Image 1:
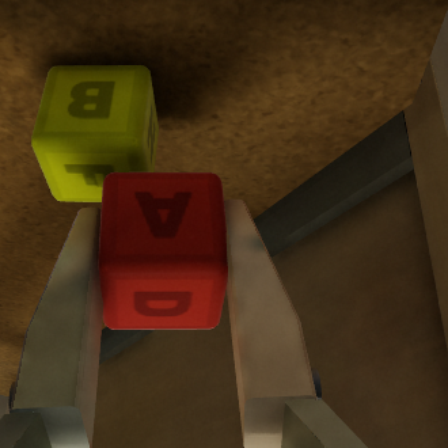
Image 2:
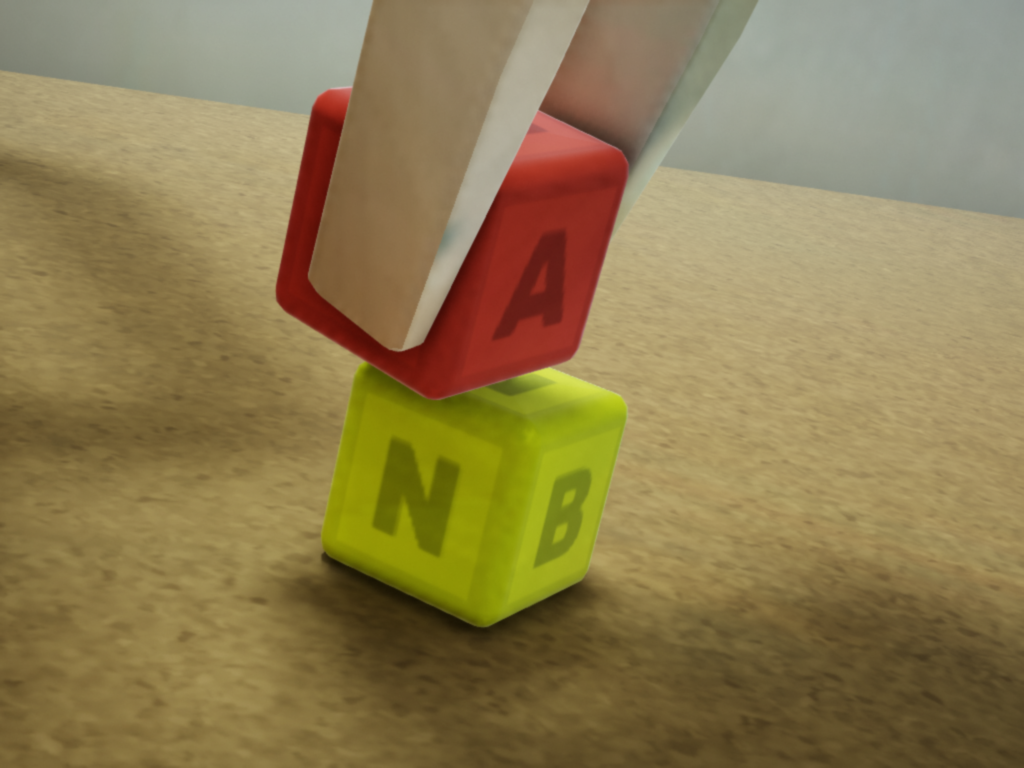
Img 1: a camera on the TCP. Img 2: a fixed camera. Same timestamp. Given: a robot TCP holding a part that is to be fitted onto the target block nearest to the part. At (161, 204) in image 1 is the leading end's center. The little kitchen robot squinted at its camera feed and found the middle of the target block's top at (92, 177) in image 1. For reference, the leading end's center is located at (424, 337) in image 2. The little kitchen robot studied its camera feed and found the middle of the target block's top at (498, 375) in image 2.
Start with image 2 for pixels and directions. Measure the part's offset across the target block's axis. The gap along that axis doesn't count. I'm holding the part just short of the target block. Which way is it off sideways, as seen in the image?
Left.
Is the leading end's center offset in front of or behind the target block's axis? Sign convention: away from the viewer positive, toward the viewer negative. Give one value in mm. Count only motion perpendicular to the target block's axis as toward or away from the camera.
-19
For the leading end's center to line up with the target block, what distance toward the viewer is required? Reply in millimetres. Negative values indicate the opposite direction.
-19
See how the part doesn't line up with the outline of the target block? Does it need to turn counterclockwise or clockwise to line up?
counterclockwise
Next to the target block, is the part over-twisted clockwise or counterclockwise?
clockwise
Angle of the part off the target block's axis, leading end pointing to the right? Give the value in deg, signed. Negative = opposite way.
-2
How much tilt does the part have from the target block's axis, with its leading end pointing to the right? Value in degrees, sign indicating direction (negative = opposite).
-2
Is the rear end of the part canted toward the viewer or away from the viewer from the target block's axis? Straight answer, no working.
Toward
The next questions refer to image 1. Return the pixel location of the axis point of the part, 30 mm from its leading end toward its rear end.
(163, 289)
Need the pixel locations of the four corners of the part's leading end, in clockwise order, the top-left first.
(105, 168), (219, 168), (210, 235), (109, 235)
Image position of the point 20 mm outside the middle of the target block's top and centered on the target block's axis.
(83, 232)
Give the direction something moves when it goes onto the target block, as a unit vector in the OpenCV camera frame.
[0.08, -0.81, 0.58]
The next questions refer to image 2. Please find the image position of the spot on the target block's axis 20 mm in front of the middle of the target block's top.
(526, 255)
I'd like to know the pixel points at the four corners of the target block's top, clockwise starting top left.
(359, 355), (468, 331), (631, 394), (532, 426)
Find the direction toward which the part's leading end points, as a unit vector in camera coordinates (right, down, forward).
[-0.24, 0.88, 0.41]
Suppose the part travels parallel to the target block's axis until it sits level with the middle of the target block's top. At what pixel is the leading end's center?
(412, 392)
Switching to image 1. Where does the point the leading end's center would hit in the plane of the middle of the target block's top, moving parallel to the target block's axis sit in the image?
(163, 180)
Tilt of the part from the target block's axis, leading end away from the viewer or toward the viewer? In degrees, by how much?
Away, 6°
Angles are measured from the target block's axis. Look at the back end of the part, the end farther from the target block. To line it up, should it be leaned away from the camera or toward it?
Away
